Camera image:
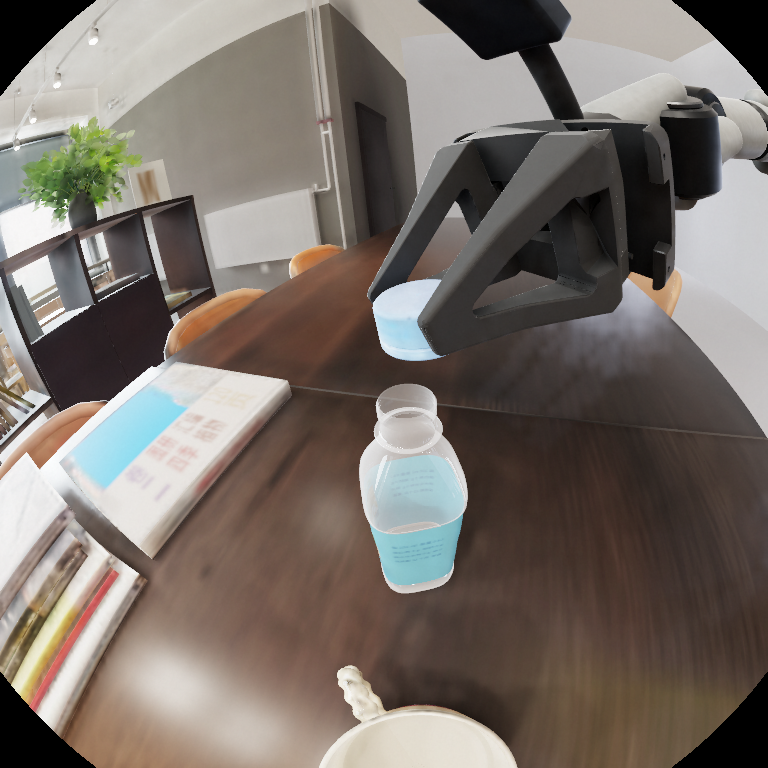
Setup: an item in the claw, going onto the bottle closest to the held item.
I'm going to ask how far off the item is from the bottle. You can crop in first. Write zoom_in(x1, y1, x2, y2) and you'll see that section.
zoom_in(280, 270, 530, 520)
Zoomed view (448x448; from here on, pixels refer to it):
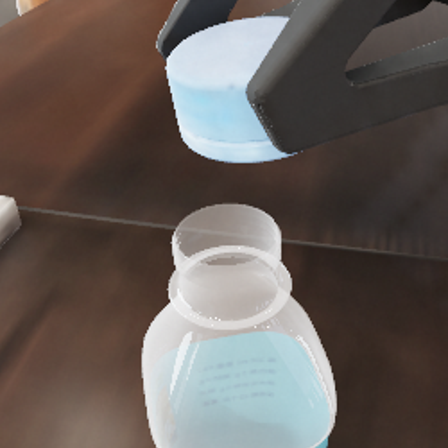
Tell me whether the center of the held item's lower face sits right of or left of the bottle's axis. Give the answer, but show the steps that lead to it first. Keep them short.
Bottom at (259, 119), bottle at (226, 234)
Gap along the axis ≈ 36.9 mm
Pushed straight on, it lands at (264, 267)
Its miss has a component of 36.6 px right
Scale that way ≈ 4.25 px/mm
Offset = 36.6 / 4.25 = 8.6 mm
Answer: right
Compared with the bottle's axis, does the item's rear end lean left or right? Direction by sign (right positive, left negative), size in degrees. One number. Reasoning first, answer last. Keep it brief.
Bottom at (259, 119)
10 mm back along its center line: (252, 72)
If it were straight, that would be at (257, 70)
The difference has a component of 5.6 px left
At about 5.42 px/mm, that's 5.6 / 5.42 = 1.0 mm
Its rear end leans asin(1.0 / 10) = 6° that way, so its bottom points right
Answer: -6
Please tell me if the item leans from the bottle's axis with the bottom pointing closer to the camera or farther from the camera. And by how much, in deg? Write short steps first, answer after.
If it were straight, the item would be seen about 64° from end-on
It's seen about 61° from end-on
Its rear end leans 64 - 61 = 3° closer to the camera, so its bottom points farther from the camera
Answer: 3° farther
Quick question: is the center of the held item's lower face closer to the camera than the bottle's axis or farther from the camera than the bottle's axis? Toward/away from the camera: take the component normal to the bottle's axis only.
closer
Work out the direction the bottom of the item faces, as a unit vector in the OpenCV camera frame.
[0.20, 0.78, 0.59]
